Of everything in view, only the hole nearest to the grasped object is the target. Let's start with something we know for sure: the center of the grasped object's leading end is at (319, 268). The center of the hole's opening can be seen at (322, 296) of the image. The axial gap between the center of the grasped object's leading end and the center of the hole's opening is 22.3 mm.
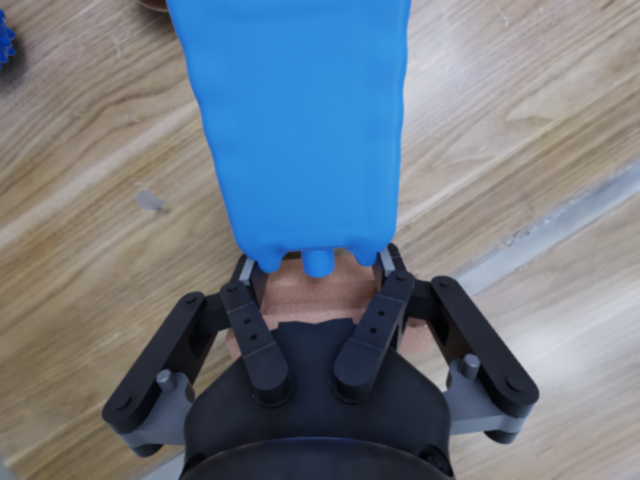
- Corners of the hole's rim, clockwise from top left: (263, 287), (379, 279), (388, 306), (257, 315)
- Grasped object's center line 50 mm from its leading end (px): (311, 192)
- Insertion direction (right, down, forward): [0.07, 0.84, 0.55]
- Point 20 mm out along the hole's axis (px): (320, 272)
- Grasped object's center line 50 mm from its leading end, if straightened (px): (312, 193)
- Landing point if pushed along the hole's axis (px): (321, 294)
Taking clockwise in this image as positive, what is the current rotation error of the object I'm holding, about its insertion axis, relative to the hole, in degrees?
+1.8°
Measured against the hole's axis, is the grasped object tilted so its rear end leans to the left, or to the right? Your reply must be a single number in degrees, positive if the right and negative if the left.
-0.8
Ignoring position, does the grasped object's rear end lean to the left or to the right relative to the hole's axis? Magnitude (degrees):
Left, 0.8°
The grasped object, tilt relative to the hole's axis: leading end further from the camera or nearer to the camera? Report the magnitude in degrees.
Nearer, 1.0°
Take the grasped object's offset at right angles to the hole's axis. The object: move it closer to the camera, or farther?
Closer
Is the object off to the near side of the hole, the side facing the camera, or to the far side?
far
